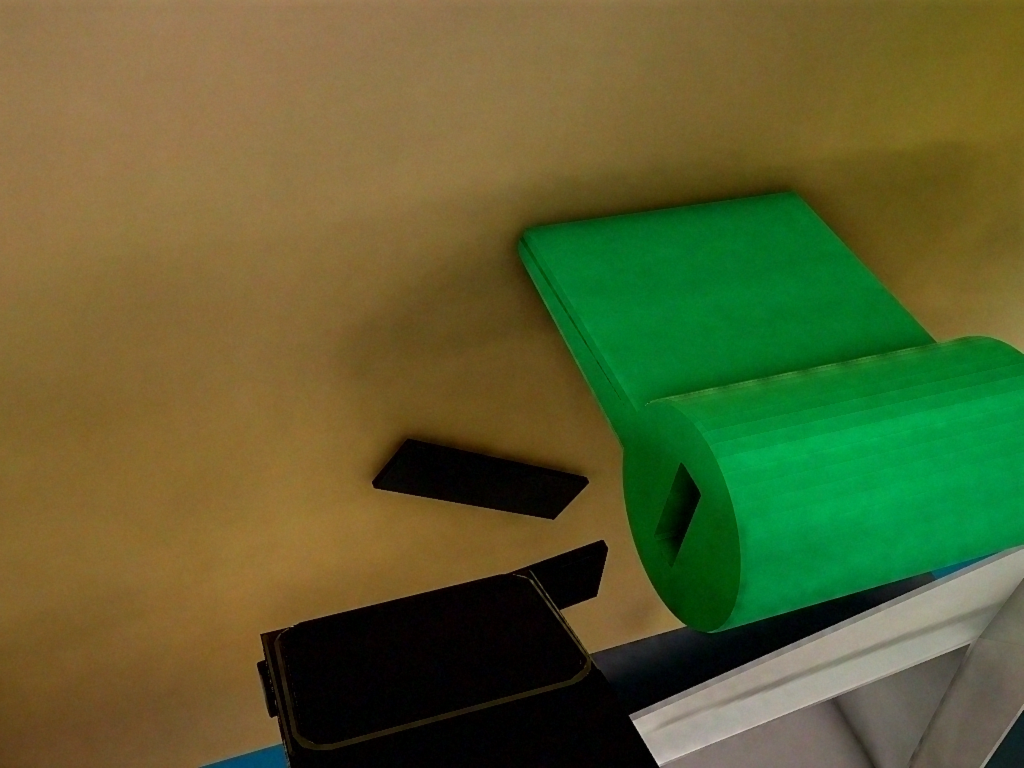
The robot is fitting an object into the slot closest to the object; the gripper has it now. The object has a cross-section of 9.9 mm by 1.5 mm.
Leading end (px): (600, 568)
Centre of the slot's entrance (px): (676, 516)
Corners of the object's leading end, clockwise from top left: (602, 538), (609, 549), (597, 596), (591, 585)
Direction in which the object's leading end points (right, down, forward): [0.91, -0.27, 0.31]
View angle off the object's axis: 71°
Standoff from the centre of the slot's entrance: 5.5 mm
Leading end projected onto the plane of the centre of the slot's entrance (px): (644, 557)

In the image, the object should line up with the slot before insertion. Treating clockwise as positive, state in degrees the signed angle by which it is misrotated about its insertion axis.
+2°

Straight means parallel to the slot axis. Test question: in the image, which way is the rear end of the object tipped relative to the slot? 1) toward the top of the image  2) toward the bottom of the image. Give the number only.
2

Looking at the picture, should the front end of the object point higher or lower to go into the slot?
lower

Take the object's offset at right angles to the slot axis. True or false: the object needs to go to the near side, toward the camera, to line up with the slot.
True

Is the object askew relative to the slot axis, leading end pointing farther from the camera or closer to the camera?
Closer

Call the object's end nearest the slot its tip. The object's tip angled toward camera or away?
toward
